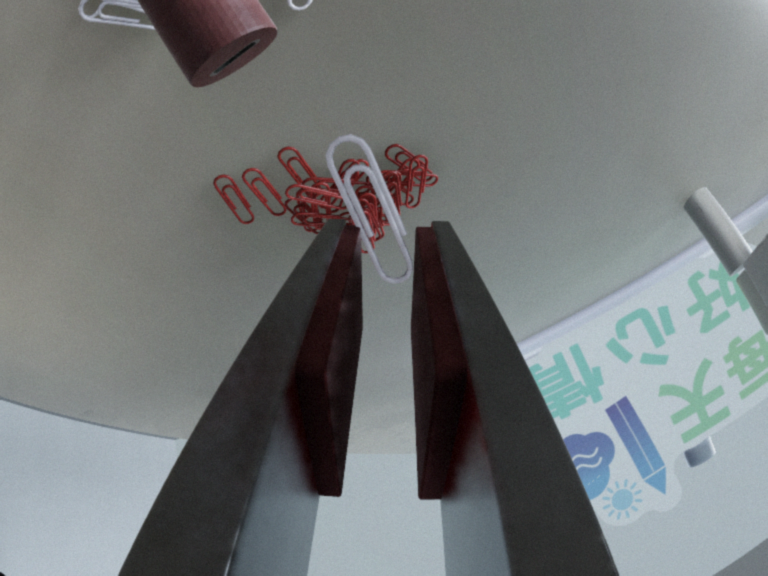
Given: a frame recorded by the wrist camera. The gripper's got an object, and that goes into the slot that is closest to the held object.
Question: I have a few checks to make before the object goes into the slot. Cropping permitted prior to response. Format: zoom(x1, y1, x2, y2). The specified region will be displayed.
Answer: zoom(90, 0, 490, 400)
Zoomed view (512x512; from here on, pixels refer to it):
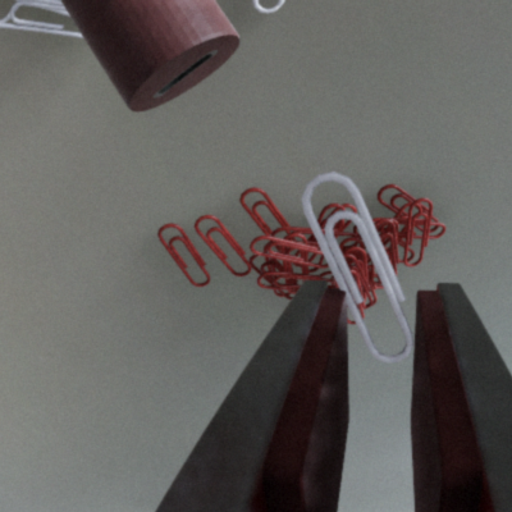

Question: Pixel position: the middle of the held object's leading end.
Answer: (318, 174)

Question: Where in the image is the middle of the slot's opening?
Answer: (184, 73)

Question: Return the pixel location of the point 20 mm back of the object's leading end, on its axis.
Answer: (376, 301)

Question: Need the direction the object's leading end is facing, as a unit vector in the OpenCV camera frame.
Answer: [-0.39, -0.82, -0.42]

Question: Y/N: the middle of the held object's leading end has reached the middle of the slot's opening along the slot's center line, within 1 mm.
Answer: No

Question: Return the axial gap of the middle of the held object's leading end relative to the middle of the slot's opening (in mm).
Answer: 23

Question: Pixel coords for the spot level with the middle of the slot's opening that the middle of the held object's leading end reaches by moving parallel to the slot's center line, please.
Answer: (232, 40)

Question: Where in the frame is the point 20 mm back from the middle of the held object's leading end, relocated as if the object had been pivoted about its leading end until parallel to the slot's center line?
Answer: (392, 293)

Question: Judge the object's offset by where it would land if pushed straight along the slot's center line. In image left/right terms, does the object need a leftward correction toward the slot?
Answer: Yes

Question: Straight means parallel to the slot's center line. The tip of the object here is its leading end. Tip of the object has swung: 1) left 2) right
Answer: 2

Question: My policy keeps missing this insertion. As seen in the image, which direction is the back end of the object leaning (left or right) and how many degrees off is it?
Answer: Left, 7 degrees

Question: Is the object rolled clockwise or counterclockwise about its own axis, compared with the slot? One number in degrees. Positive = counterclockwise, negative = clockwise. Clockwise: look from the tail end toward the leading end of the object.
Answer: 0
